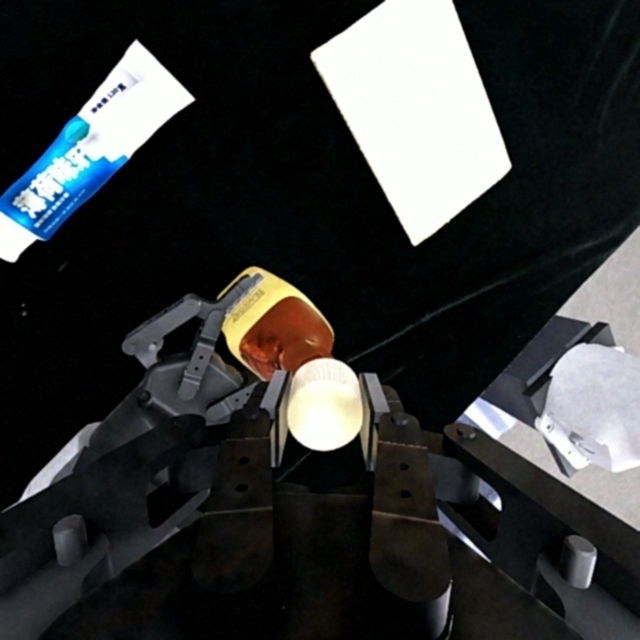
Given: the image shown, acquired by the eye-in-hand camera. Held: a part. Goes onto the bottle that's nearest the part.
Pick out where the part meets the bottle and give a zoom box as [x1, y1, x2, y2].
[260, 320, 390, 450]
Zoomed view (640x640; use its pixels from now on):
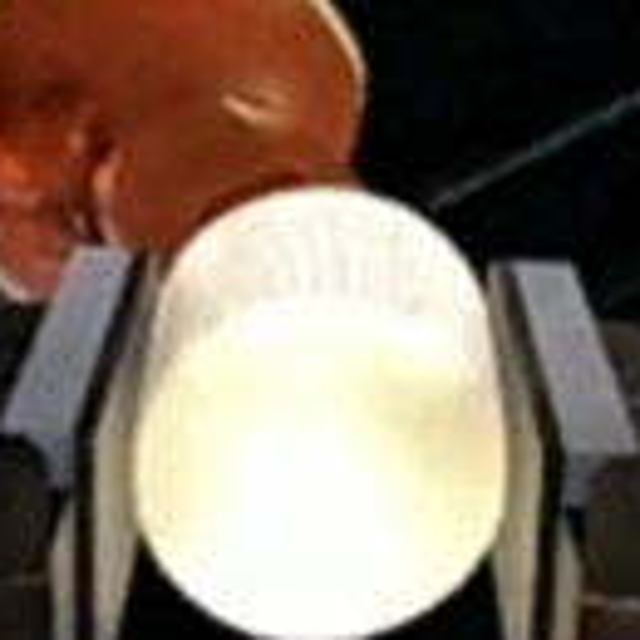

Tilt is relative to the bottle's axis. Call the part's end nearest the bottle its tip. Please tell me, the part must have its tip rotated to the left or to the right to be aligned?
To the left.

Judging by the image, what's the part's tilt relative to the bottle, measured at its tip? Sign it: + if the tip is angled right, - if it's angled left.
21°

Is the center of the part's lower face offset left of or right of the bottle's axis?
left

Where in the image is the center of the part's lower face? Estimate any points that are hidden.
(324, 345)

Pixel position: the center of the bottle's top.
(277, 269)

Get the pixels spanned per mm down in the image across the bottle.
9.2

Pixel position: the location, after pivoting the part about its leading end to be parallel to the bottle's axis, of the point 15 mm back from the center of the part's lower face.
(387, 417)

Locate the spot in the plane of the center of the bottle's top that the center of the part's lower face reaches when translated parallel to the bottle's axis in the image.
(258, 270)
